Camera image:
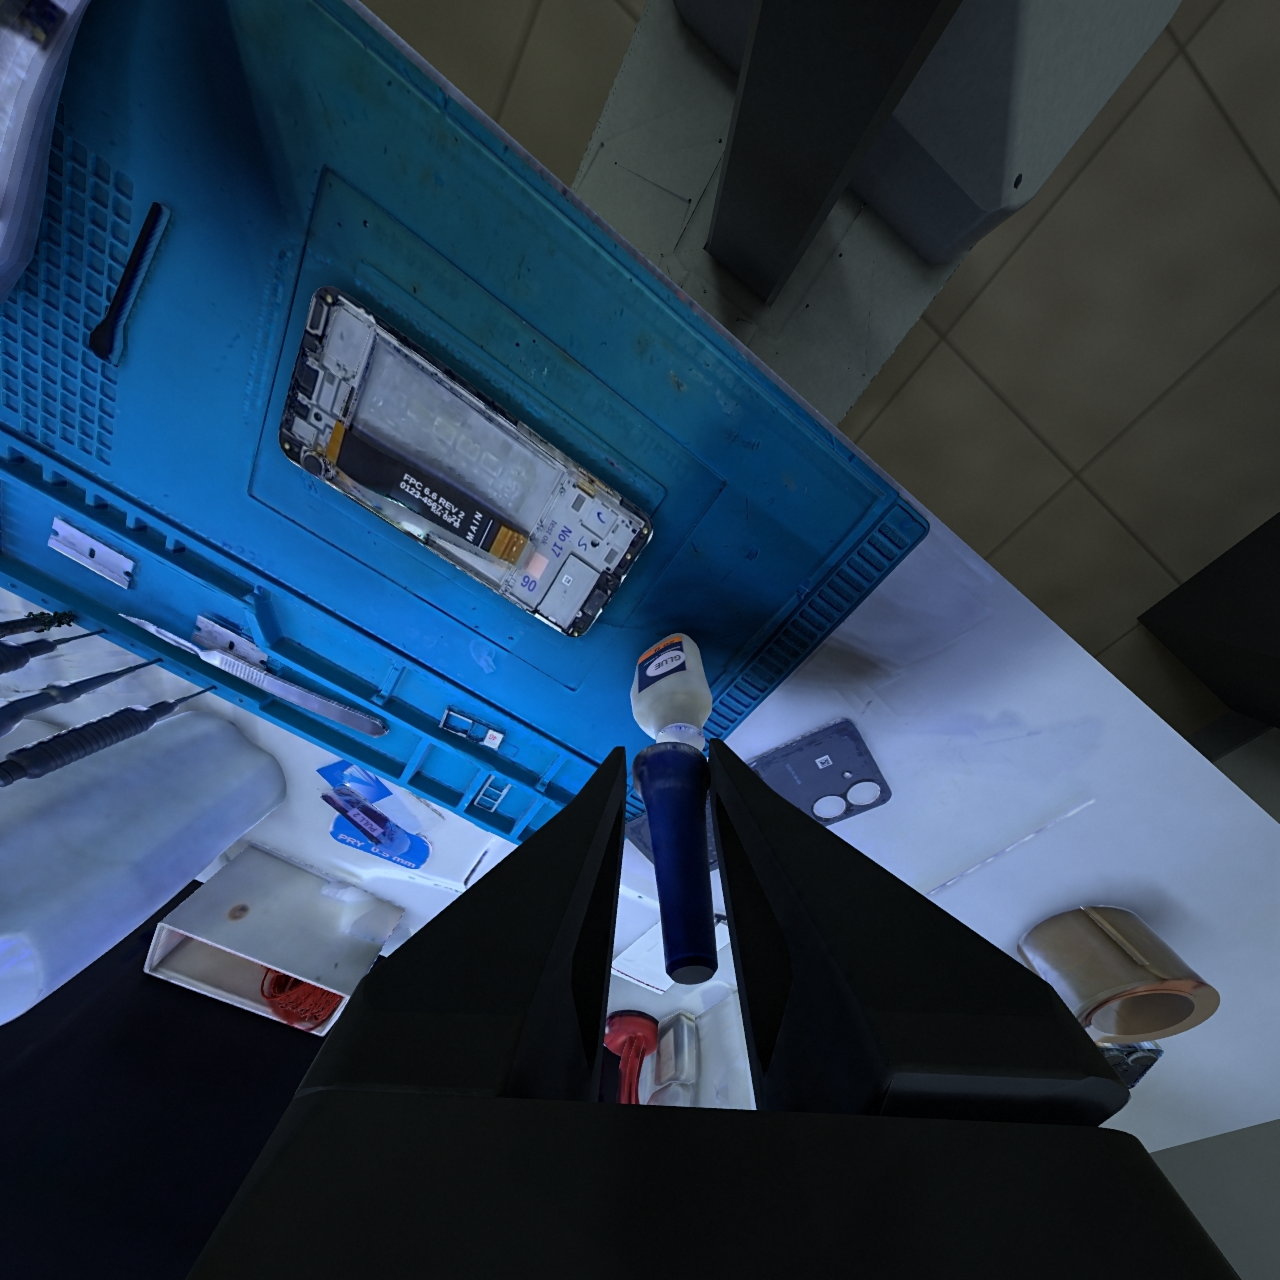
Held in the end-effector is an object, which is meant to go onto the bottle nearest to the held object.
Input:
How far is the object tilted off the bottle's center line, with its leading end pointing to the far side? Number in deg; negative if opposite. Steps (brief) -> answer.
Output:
Leading end at [669, 767]
30 mm back along its center line: [682, 870]
If it were straight, that would be at [673, 861]
The difference has a component of 10.4 px to the far side
At about 3.07 px/mm, that's 10.4 / 3.07 = 3.4 mm
Its tail end leans asin(3.4 / 30) = 7° that way, so its leading end points to the near side
Answer: -7
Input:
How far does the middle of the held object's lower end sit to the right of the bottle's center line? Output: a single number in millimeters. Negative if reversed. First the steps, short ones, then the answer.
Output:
Leading end at [669, 767], bottle at [680, 742]
Gap along the axis ≈ 23.9 mm
Pushed straight on, it lands at [668, 720]
Its miss has a component of 10.9 px left
Scale that way ≈ 2.77 px/mm
Offset = 10.9 / 2.77 = 3.9 mm
Answer: -3.9
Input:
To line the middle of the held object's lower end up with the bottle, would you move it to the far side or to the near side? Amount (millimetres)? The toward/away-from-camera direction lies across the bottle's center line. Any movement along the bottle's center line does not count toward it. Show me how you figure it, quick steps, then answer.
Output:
Leading end at [669, 767], bottle at [680, 742]
Gap along the axis ≈ 23.9 mm
Pushed straight on, it lands at [668, 720]
Its miss has a component of 22.9 px to the near side
Scale that way ≈ 2.29 px/mm
Offset = 22.9 / 2.29 = 10.0 mm
Answer: 10.0 mm to the far side
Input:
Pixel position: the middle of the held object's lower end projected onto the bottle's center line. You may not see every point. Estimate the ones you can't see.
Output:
[684, 792]
